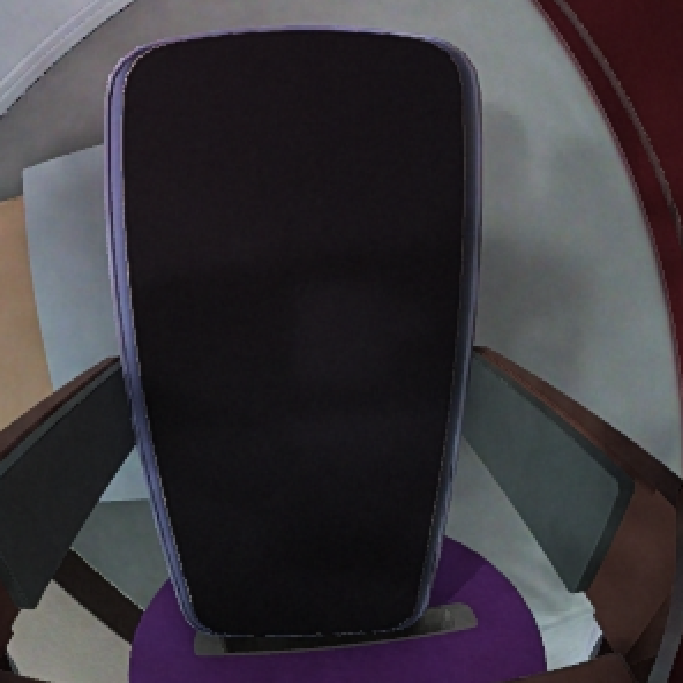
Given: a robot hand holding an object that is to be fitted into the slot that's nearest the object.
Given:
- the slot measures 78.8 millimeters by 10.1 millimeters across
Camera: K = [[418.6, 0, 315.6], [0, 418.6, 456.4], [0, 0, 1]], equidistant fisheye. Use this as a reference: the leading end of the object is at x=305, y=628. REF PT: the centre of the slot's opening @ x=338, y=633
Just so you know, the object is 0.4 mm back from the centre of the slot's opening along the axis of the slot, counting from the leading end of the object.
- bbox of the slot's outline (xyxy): [218, 609, 453, 652]
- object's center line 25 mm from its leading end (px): x=303, y=575
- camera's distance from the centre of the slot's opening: 14.0 cm
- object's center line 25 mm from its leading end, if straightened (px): x=302, y=575
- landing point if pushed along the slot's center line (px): x=305, y=629
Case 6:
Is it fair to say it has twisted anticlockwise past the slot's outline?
No
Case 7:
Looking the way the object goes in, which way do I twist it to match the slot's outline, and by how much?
Counterclockwise, 3°
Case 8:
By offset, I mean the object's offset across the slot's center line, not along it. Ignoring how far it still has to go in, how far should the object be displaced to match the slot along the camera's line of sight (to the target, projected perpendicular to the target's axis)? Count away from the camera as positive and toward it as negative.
-1.9 mm
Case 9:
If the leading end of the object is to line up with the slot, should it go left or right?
right
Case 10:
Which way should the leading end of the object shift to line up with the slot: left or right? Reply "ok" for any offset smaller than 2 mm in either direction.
right
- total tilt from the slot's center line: 1°
